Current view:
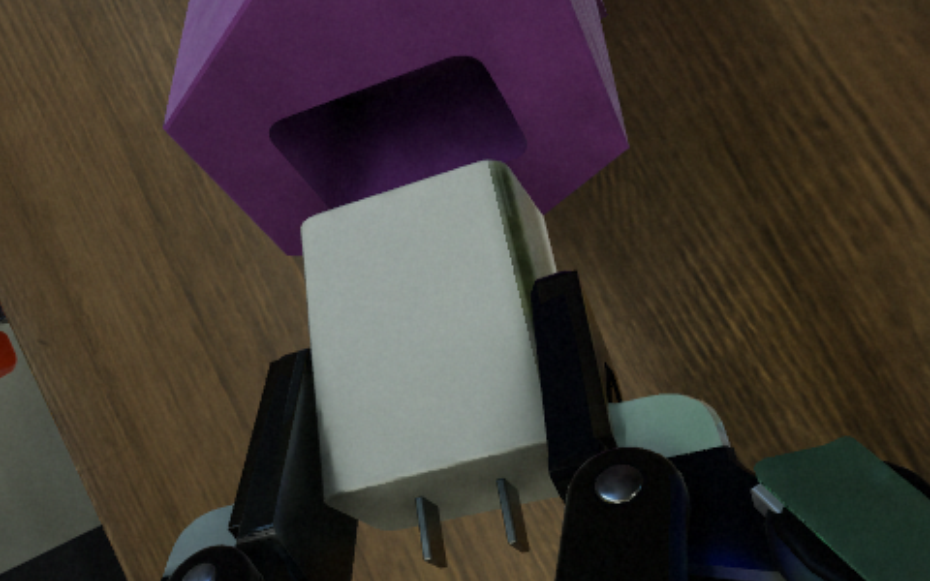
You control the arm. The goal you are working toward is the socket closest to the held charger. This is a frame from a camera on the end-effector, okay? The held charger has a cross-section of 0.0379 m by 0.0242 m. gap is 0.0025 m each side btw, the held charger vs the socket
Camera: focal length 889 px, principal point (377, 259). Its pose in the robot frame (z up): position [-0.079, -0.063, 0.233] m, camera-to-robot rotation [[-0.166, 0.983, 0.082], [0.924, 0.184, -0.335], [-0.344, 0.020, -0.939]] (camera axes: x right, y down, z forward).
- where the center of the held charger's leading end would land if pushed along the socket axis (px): (419, 137)
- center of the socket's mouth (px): (398, 140)
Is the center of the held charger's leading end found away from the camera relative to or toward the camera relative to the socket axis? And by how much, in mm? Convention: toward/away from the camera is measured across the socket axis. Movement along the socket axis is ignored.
toward, 0.6 mm
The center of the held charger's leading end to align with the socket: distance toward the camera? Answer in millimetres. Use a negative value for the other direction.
-0.6
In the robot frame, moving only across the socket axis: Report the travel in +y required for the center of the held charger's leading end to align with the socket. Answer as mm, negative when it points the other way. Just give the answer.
-3.8
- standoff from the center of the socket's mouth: 20.1 mm
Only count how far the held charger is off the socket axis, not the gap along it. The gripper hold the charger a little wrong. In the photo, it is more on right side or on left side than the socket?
Right side
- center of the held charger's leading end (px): (422, 221)
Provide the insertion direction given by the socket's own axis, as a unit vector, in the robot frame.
[-0.74, -0.34, -0.58]
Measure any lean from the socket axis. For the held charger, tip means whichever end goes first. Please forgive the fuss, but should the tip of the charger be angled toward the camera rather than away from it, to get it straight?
No
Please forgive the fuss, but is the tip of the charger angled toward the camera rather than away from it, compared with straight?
Yes
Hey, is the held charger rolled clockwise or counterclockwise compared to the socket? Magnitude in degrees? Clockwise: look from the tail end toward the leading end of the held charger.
clockwise, 1°
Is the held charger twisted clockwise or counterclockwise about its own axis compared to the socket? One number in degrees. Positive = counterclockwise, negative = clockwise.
-1
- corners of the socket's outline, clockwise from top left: (259, 127), (476, 44), (533, 153), (336, 217)
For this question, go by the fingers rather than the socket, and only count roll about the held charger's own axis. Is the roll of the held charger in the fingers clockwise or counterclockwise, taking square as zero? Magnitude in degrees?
counterclockwise, 2°
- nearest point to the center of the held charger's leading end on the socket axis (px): (399, 224)
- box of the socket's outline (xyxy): [259, 44, 533, 217]
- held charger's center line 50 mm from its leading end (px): (466, 505)
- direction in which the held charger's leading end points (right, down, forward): [-0.10, -0.83, 0.55]
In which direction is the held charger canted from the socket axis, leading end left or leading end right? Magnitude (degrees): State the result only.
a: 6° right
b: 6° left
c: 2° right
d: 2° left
b
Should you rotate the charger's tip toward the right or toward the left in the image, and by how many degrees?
Toward the right, 6°
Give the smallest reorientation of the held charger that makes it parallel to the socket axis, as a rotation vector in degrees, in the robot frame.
[4, -4, -3]
